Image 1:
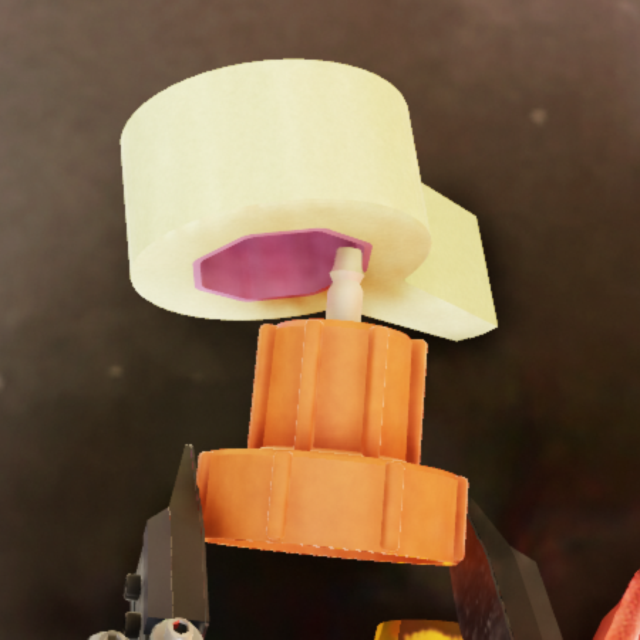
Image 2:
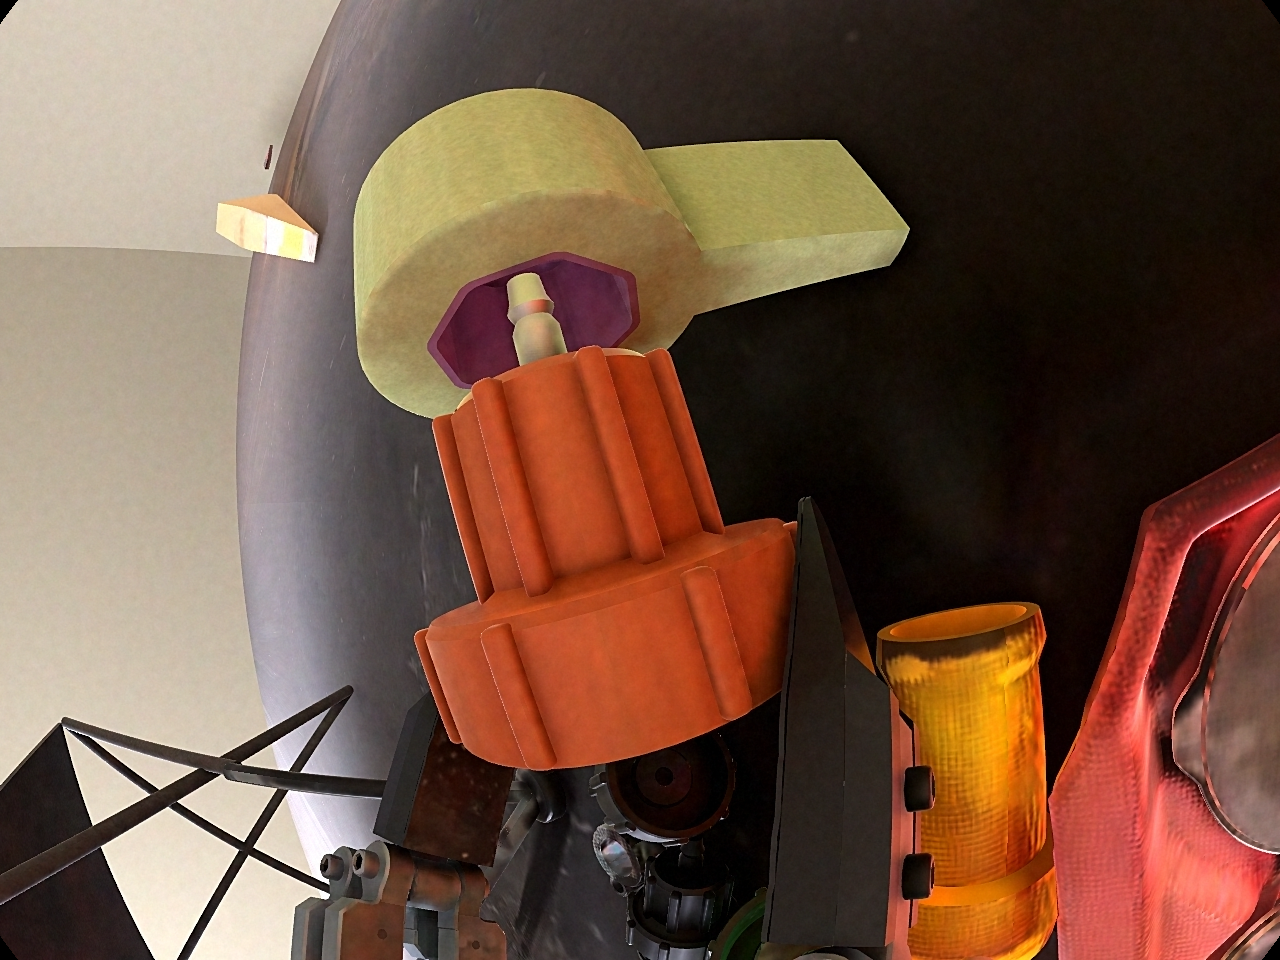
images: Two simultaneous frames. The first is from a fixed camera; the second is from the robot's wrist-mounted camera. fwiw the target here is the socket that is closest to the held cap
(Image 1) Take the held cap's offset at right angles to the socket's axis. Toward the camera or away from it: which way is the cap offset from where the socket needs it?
Toward
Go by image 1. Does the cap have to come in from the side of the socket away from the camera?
No
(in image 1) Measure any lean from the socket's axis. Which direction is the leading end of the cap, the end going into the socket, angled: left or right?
right
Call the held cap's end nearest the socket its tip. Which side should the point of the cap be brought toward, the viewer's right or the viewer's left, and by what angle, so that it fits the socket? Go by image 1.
The viewer's left, 12.6°
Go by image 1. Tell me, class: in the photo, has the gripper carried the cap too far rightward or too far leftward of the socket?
It has carried it too far rightward.
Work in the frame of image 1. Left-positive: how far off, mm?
-16.8 mm
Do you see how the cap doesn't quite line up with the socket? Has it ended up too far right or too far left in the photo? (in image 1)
It's ended up too far right.
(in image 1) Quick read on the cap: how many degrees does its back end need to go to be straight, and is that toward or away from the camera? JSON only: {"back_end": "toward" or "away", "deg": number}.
{"back_end": "toward", "deg": 7.4}
